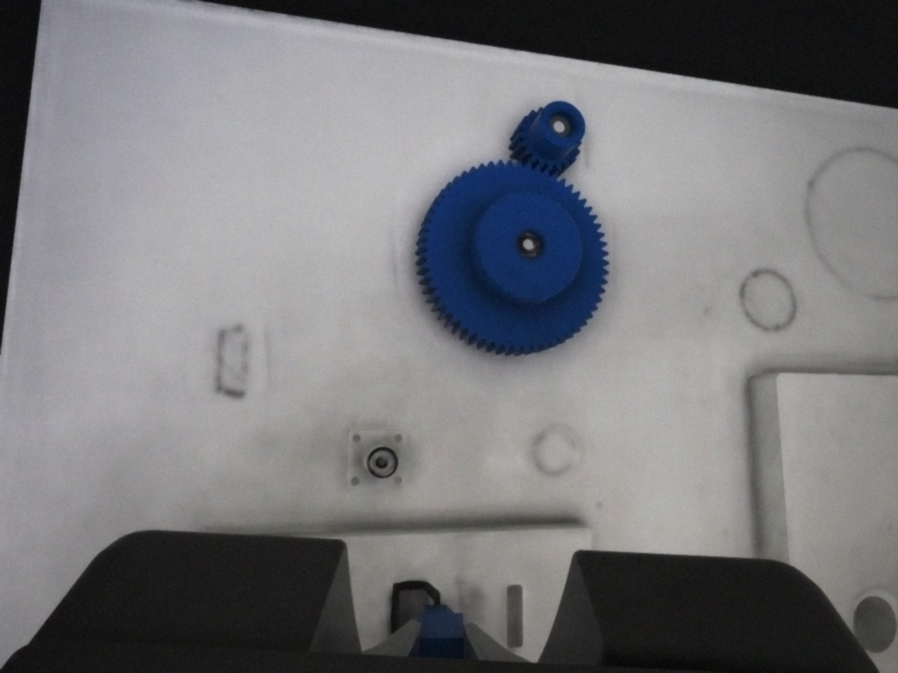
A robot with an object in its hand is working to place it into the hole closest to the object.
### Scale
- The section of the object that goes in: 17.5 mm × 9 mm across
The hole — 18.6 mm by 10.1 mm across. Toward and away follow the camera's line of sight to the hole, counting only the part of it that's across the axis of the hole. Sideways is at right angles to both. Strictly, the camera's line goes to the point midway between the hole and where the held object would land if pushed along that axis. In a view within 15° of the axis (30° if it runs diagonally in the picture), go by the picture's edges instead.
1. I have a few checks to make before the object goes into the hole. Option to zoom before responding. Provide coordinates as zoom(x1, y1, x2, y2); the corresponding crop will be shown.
zoom(380, 513, 540, 673)
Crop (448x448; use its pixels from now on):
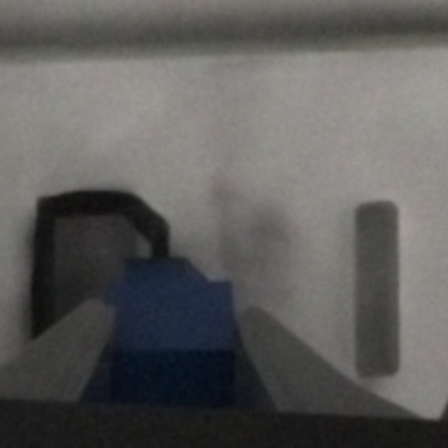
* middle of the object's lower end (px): (171, 348)
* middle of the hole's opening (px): (102, 312)
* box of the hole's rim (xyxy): [51, 214, 152, 414]
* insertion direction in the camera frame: [-0.23, 0.14, 0.96]
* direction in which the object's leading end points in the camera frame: [0.00, 0.07, 1.00]
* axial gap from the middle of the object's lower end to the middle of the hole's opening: 2.5 mm
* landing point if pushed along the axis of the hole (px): (166, 339)
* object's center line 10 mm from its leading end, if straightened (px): (194, 386)
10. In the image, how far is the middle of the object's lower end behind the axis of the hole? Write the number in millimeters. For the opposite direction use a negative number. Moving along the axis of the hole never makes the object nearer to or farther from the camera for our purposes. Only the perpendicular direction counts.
5.9
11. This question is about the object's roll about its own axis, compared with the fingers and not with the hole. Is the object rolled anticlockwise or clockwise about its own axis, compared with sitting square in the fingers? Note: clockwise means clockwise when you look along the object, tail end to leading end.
anticlockwise
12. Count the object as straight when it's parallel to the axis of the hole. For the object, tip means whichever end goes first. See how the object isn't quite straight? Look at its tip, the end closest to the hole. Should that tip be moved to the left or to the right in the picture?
Left
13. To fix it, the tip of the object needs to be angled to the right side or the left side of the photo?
It needs to be angled to the left side.
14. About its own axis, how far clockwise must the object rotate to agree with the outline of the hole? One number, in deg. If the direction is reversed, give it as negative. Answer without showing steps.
1.4
